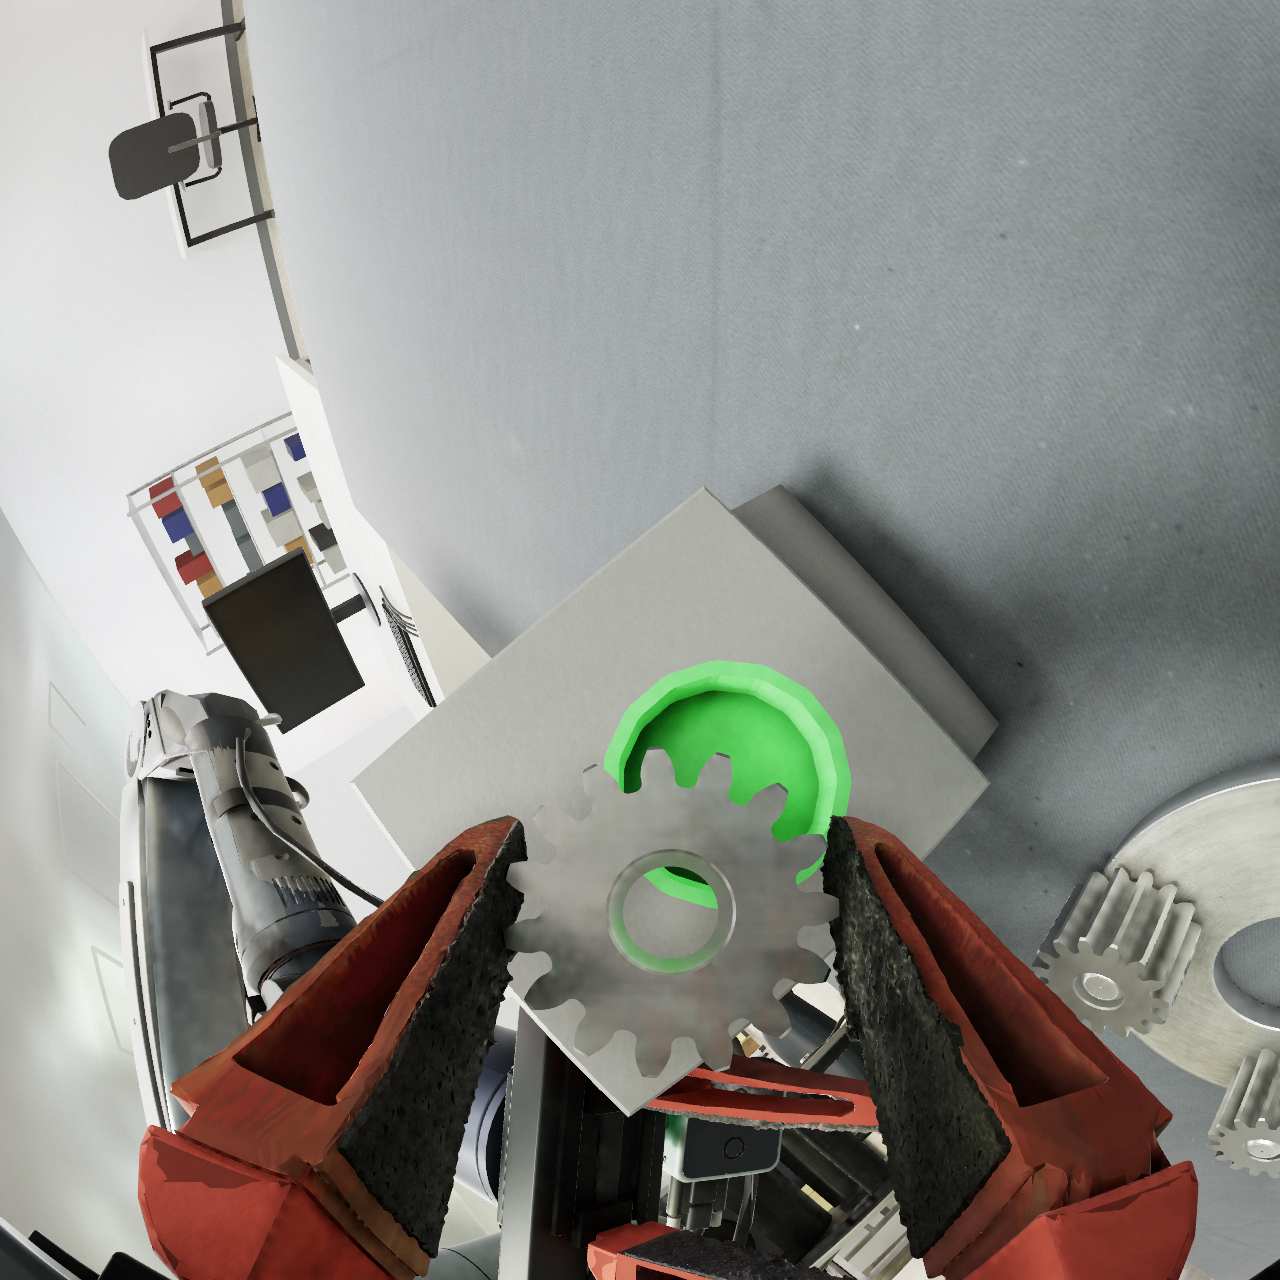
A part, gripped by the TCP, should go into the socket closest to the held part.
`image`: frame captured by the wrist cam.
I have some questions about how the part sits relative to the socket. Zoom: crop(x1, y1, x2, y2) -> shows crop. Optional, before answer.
crop(370, 560, 1010, 1200)
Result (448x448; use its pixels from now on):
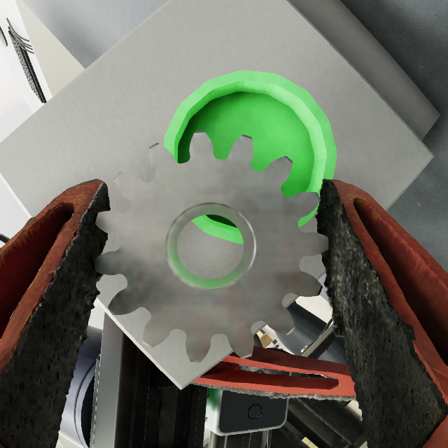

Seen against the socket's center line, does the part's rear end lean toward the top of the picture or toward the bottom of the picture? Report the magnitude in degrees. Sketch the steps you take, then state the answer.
Leading end at (210, 246)
20 mm back along its center line: (210, 246)
If it were straight, that would be at (211, 261)
The difference has a component of 14.8 px toward the top of the picture
At about 5.2 px/mm, that's 14.8 / 5.2 = 2.8 mm
Its rear end leans asin(2.8 / 20) = 8° that way, so its leading end points toward the bottom of the picture
Answer: 8 degrees up

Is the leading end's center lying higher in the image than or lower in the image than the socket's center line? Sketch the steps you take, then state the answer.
Leading end at (210, 246), socket at (251, 156)
Gap along the axis ≈ 21.6 mm
Pushed straight in, it lands at (209, 235)
Its miss has a component of 79.3 px toward the bottom of the picture
Scale that way ≈ 3.57 px/mm
Offset = 79.3 / 3.57 = 22.2 mm
Answer: Lower

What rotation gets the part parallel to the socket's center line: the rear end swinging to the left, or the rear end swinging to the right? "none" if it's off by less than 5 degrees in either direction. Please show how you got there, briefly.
Leading end at (210, 246)
20 mm back along its center line: (210, 246)
If it were straight, that would be at (211, 261)
The difference has a component of 0.6 px to the left
At about 5.44 px/mm, that's 0.6 / 5.44 = 0.1 mm
Its rear end leans asin(0.1 / 20) = 0° that way
Answer: none

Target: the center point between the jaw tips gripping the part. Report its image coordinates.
(213, 222)

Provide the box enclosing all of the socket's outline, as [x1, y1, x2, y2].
[174, 80, 326, 232]

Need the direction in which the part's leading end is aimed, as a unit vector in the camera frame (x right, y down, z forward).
[0.05, 0.41, 0.91]

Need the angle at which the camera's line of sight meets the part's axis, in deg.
0

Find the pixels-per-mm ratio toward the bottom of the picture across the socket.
3.6
